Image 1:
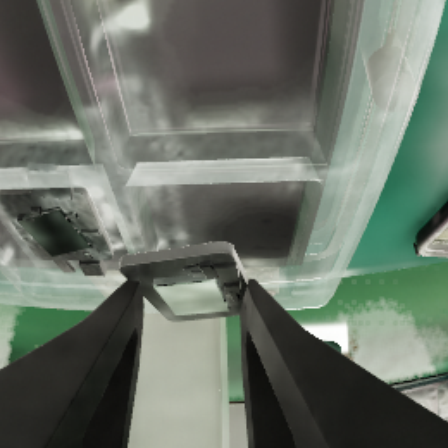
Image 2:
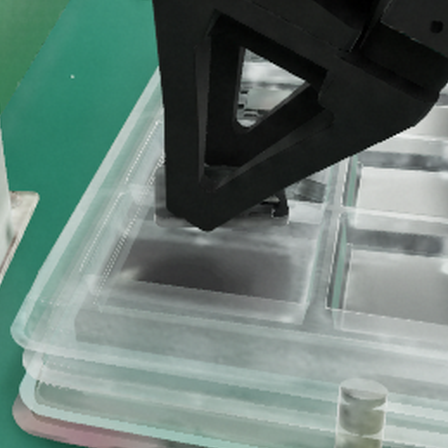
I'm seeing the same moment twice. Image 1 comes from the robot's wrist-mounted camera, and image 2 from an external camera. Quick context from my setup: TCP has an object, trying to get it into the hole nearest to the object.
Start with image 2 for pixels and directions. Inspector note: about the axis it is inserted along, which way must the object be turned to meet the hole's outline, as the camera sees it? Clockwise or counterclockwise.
clockwise
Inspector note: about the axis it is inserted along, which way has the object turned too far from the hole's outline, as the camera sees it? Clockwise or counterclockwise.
counterclockwise
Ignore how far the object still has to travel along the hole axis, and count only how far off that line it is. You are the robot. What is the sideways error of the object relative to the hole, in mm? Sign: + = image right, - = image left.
+3.1 mm
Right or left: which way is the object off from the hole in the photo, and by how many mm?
Right, 3.1 mm
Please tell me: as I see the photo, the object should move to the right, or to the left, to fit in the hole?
To the left
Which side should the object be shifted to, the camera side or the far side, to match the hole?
The camera side, 8.4 mm.
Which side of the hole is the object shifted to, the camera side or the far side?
The far side, 8.4 mm.
